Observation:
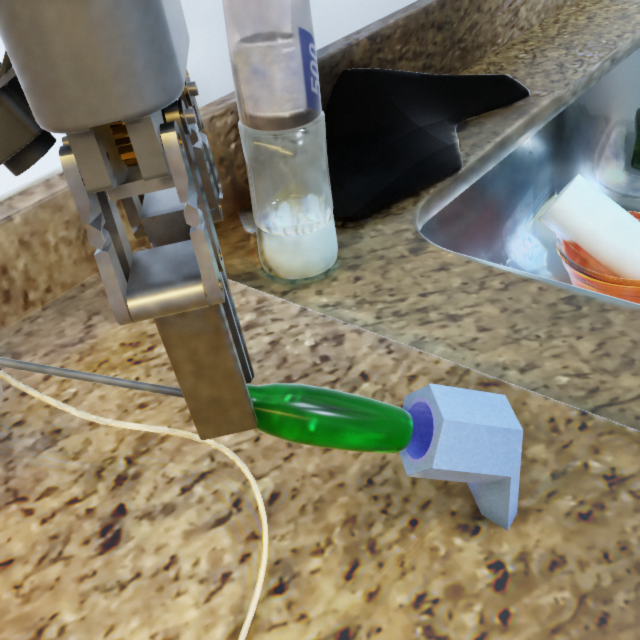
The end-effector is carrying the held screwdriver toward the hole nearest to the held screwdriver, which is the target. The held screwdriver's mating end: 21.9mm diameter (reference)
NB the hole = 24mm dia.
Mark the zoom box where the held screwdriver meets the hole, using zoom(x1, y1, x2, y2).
zoom(250, 310, 510, 570)
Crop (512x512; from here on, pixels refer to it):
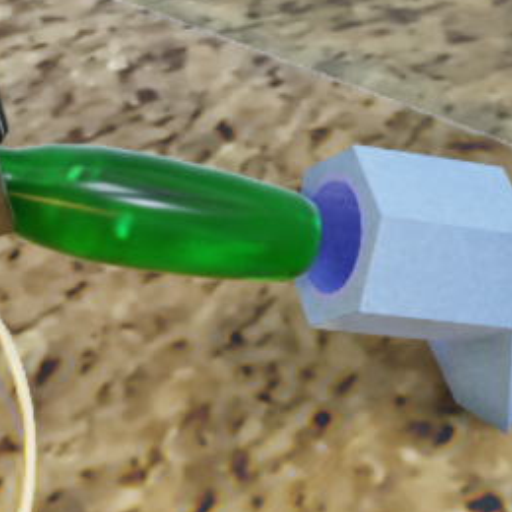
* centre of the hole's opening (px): [331, 236]
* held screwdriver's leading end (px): [311, 241]
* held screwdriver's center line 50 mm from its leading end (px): [84, 201]
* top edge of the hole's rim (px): [337, 179]
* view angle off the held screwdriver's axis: 65 deg
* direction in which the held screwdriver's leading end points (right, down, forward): [0.93, 0.20, 0.30]
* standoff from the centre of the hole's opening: 6.3 mm
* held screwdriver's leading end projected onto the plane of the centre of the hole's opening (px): [337, 244]
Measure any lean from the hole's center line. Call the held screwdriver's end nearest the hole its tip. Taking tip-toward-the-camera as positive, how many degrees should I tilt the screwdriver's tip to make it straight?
-5 degrees
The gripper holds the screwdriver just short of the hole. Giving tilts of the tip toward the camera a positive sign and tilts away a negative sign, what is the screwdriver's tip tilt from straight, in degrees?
+5°
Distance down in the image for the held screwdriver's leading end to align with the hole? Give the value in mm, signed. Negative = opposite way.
-1.5
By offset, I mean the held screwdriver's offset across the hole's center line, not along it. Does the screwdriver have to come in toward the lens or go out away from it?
out
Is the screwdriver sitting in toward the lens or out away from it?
in
